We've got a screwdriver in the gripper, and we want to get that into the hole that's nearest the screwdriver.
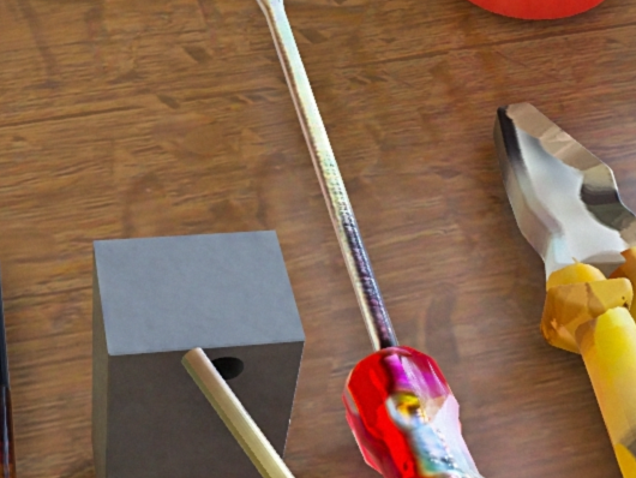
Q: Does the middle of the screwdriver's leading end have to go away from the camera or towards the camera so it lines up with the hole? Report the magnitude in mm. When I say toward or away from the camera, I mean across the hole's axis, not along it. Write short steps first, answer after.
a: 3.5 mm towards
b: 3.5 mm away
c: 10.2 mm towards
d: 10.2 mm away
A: Leading end at (190, 354), hole at (224, 368)
Gap along the axis ≈ 3.1 mm
Pushed straight in, it lands at (188, 342)
Its miss has a component of 33.5 px towards the camera
Scale that way ≈ 3.3 px/mm
Offset = 33.5 / 3.3 = 10.2 mm
So: d

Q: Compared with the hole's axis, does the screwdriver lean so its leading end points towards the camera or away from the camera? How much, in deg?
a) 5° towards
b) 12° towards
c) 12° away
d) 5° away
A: b

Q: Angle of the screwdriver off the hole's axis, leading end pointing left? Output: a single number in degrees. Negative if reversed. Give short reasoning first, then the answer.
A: Leading end at (190, 354)
20 mm back along its center line: (244, 437)
If it were straight, that would be at (207, 439)
The difference has a component of 36.8 px right
At about 5.57 px/mm, that's 36.8 / 5.57 = 6.6 mm
Its tail end leans asin(6.6 / 20) = 19° that way, so its leading end points left
So: 19

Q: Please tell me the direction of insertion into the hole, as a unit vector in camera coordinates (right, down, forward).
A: [-0.18, -0.70, 0.69]
